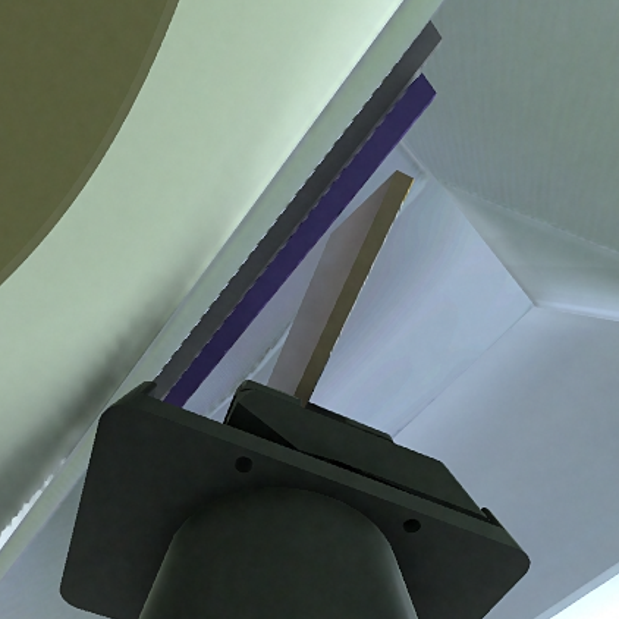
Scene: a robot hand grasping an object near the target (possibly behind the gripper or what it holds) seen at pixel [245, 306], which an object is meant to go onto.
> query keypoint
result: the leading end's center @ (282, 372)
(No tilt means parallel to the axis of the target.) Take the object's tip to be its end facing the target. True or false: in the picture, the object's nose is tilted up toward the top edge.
False
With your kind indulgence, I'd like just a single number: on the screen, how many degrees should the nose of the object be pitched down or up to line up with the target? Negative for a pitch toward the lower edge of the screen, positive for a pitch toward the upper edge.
+16°
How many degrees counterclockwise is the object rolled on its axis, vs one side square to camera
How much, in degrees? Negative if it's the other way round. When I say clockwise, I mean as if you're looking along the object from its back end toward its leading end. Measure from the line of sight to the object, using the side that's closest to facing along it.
16
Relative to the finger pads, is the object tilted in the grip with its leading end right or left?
Left
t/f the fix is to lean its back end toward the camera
false
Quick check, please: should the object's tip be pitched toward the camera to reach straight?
Yes
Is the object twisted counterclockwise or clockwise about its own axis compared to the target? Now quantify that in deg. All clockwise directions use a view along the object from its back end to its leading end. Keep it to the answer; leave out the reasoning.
0°
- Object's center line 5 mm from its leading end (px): (288, 374)
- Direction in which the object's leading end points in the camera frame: [-0.93, -0.37, -0.08]
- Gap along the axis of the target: 47.3 mm
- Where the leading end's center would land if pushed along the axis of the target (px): (226, 330)
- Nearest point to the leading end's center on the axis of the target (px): (300, 350)
